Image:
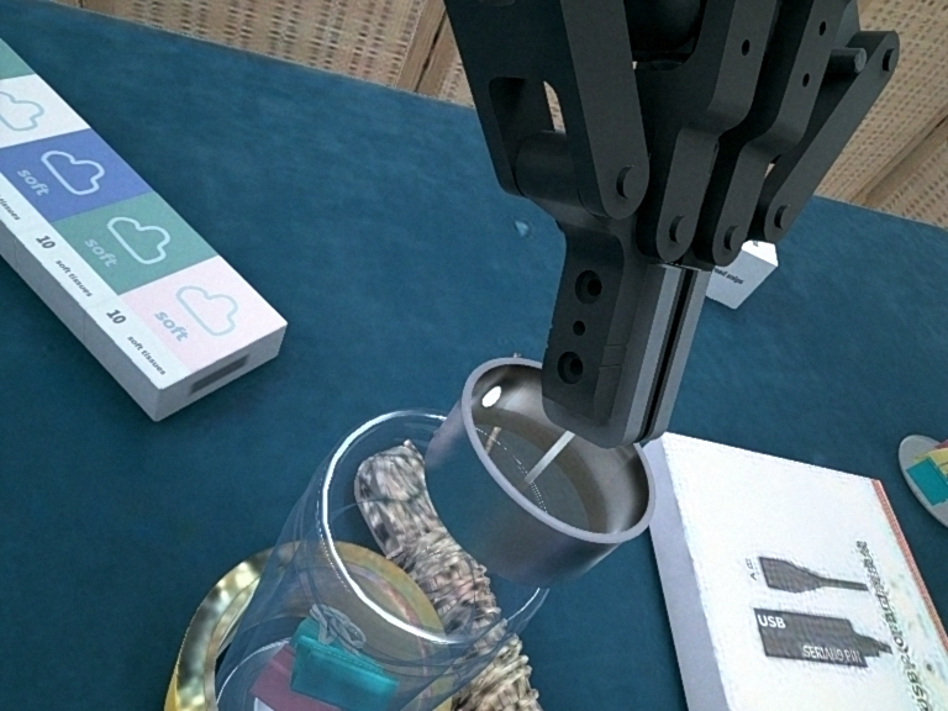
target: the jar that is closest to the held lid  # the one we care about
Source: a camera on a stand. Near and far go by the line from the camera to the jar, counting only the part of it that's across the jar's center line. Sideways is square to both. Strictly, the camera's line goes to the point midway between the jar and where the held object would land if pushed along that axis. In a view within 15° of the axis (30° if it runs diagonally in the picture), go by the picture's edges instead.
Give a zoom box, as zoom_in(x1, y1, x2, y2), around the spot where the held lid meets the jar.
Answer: zoom_in(30, 121, 620, 711)
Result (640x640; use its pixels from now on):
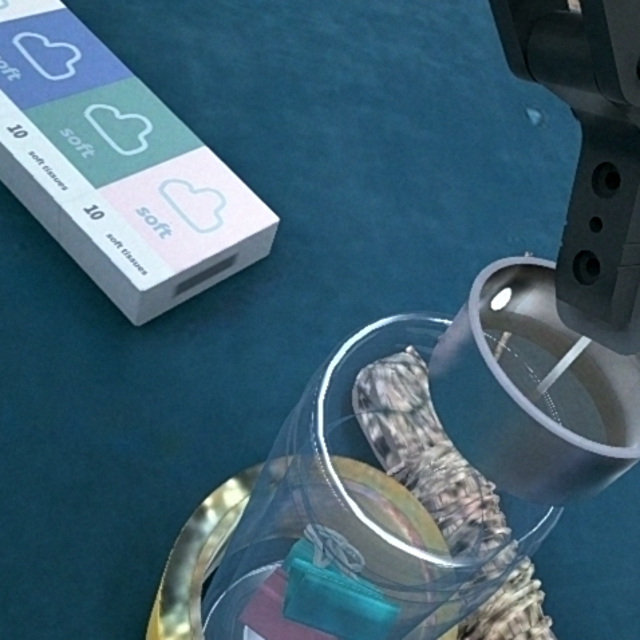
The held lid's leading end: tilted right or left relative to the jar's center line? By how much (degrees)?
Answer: Left, 1°
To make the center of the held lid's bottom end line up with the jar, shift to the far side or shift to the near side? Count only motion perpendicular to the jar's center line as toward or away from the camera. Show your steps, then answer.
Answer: Leading end at [524, 407], jar at [449, 426]
Gap along the axis ≈ 7.9 mm
Pushed straight in, it lands at [509, 424]
Its miss has a component of 40.8 px to the far side
Scale that way ≈ 3.7 px/mm
Offset = 40.8 / 3.7 = 11.0 mm
=> Near side
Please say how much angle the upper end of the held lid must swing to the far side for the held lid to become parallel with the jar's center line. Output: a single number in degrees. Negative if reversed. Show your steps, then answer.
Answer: If it were straight, the held lid would be seen about 39° from end-on
It's seen about 50° from end-on
Its upper end leans 50 - 39 = 11° to the far side, so its leading end points to the near side
=> -11
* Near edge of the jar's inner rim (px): [371, 515]
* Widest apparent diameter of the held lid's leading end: 220 px
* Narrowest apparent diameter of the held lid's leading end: 141 px
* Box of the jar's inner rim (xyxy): [329, 321, 560, 552]
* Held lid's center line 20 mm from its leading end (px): [574, 352]
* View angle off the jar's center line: 34°
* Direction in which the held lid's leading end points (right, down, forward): [-0.49, 0.68, 0.55]
